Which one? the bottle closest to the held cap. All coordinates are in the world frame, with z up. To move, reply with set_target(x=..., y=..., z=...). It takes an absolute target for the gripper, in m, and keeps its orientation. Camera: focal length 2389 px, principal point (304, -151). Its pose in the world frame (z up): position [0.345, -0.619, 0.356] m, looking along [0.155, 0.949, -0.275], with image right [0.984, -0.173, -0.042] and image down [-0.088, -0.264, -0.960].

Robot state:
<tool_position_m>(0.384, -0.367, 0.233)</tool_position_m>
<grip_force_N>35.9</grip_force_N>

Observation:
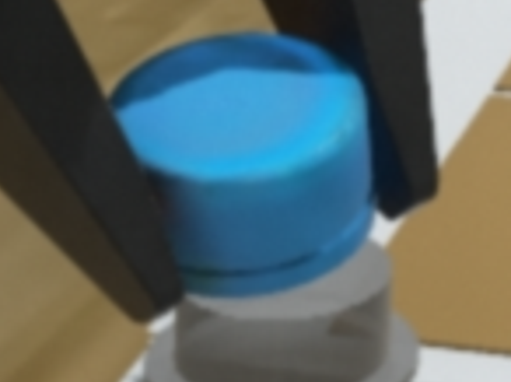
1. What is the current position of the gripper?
(0.384, -0.367, 0.233)
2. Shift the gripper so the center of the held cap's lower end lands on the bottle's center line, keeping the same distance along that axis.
set_target(x=0.388, y=-0.369, z=0.233)
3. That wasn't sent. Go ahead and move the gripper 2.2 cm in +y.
set_target(x=0.384, y=-0.345, z=0.233)
